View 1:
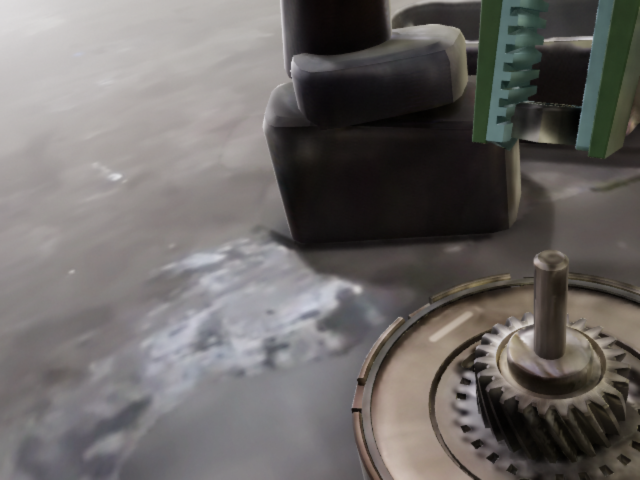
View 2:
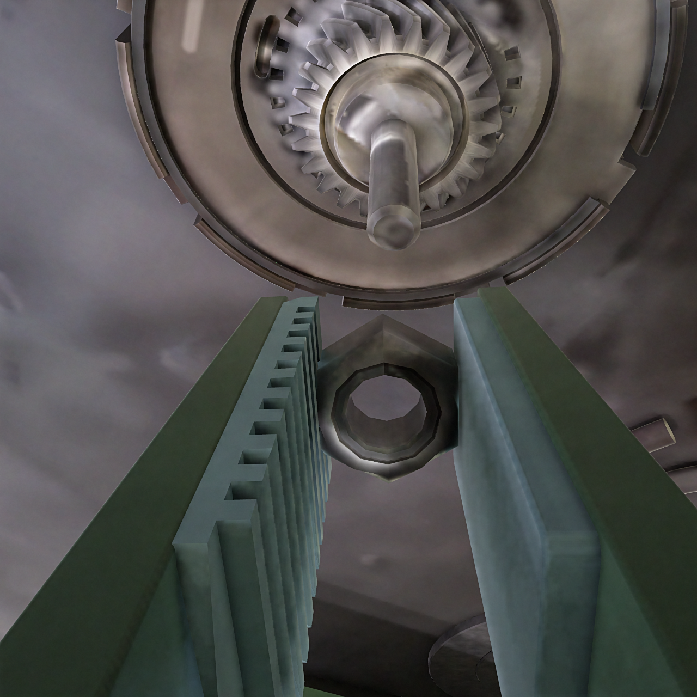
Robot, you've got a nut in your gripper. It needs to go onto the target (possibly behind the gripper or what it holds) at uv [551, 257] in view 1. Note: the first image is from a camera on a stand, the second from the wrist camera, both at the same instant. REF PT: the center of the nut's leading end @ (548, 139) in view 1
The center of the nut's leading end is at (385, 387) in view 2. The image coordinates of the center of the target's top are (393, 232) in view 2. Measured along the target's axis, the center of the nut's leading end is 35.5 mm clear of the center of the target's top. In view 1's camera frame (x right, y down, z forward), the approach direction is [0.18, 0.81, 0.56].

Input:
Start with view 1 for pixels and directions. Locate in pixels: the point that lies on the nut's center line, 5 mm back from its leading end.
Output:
(551, 119)

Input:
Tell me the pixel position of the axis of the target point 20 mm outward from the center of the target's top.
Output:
(552, 194)

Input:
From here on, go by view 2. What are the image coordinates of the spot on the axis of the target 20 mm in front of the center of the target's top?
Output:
(394, 309)

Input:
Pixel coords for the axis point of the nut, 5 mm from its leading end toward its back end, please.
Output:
(385, 402)

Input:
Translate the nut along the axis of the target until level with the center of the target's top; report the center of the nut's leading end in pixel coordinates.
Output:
(386, 232)

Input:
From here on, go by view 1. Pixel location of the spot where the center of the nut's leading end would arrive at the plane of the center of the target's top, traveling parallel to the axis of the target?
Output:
(546, 256)

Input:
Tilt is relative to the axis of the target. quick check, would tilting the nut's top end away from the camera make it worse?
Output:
yes

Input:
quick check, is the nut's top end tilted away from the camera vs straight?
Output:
yes

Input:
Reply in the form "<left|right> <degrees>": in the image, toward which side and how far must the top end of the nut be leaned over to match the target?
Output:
left 8

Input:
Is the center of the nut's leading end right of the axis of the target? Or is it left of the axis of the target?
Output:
Left

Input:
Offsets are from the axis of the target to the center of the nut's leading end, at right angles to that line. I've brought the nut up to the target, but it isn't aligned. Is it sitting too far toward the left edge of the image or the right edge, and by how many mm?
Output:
The left edge, 1.1 mm
